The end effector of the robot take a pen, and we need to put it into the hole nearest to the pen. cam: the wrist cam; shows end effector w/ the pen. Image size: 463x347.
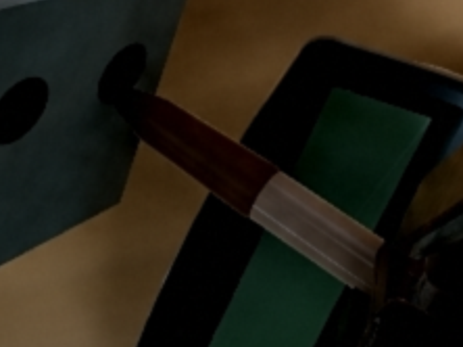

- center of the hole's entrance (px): (122, 74)
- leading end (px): (113, 92)
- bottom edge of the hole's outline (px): (102, 103)
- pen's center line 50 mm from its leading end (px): (341, 246)
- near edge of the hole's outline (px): (108, 63)
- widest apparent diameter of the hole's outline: 70 px
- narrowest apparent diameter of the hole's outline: 34 px
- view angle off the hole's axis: 62 deg
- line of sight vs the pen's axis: 66 deg
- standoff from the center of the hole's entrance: 0.8 mm
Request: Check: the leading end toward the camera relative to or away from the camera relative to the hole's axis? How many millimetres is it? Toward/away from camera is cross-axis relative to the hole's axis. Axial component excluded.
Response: toward, 0.3 mm
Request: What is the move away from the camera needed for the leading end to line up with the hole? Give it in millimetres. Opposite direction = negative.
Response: +0.3
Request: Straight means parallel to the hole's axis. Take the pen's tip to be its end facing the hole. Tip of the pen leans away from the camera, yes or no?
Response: No
